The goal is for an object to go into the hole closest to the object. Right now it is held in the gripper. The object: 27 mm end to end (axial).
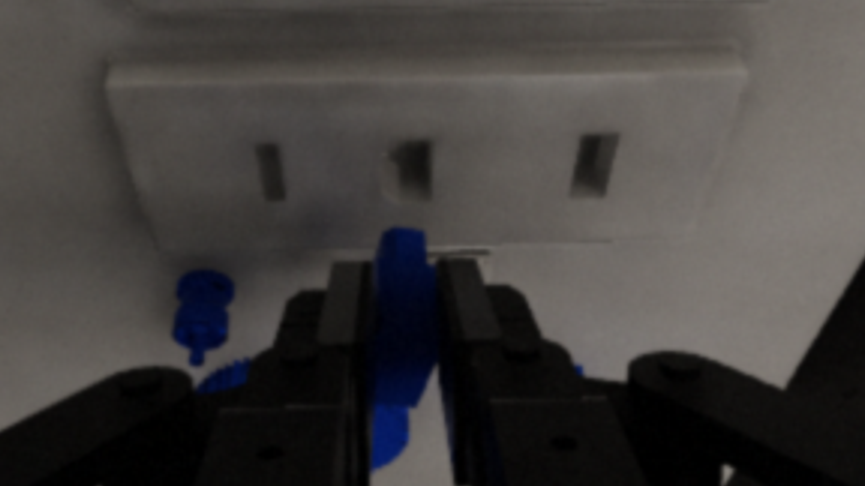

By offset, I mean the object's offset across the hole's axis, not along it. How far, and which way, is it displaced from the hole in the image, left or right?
3 mm left
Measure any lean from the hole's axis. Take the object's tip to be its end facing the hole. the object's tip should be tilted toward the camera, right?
yes
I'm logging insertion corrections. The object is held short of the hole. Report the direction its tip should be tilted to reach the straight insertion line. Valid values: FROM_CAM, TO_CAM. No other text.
TO_CAM
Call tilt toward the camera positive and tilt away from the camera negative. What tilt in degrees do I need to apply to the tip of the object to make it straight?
+5°
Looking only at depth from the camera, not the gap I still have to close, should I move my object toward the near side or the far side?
Toward the near side.
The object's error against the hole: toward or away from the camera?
Away
